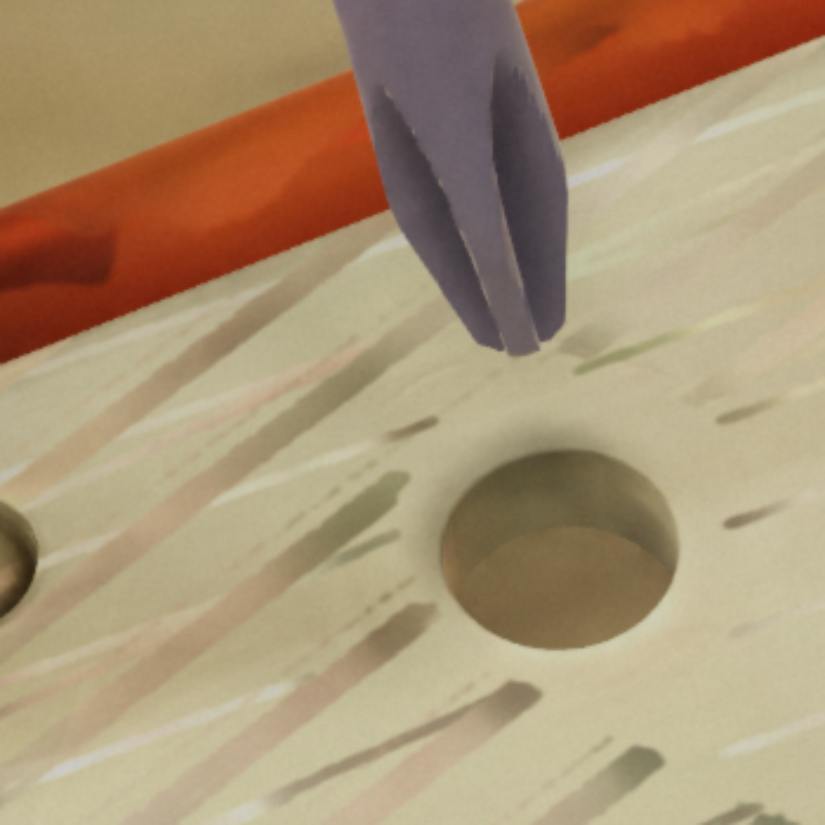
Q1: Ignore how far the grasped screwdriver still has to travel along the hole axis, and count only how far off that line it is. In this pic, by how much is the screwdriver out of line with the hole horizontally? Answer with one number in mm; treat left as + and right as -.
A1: +0.8 mm
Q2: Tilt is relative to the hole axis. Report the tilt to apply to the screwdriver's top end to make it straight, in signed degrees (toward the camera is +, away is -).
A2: +14°
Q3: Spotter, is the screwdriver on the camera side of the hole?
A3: Yes
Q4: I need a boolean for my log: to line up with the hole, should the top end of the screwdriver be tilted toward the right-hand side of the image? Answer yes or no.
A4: yes
